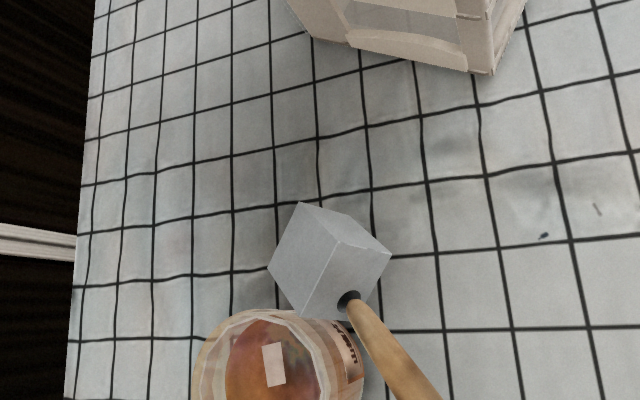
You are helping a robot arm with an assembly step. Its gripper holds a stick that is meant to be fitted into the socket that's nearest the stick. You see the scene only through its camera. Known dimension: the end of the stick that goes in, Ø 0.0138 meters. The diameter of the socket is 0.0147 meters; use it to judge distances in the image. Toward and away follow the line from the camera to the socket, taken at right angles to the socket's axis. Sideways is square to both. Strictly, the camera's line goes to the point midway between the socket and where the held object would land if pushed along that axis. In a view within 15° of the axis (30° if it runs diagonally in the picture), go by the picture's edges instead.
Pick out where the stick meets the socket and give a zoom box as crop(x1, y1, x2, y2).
crop(330, 270, 440, 380)
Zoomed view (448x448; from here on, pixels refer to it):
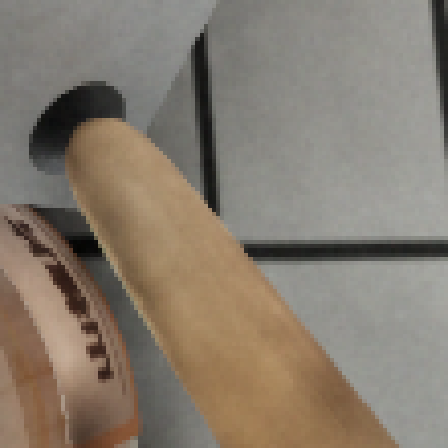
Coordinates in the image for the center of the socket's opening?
(77, 129)
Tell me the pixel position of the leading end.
(92, 139)
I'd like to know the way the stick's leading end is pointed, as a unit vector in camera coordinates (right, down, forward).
[-0.32, -0.34, 0.88]
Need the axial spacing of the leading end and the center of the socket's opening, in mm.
3.3 mm
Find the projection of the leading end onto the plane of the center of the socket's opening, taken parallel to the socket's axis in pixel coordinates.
(79, 123)
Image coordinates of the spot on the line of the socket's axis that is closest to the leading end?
(90, 144)
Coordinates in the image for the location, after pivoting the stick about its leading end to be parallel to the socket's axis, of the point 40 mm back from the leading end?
(278, 360)
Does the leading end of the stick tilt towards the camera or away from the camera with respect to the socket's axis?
Away
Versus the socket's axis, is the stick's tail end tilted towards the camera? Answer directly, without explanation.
Yes
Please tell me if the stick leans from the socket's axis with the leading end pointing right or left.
Right
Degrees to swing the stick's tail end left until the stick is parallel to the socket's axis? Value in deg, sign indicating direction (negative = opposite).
-3
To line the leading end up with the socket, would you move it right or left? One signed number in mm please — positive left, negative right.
0.6
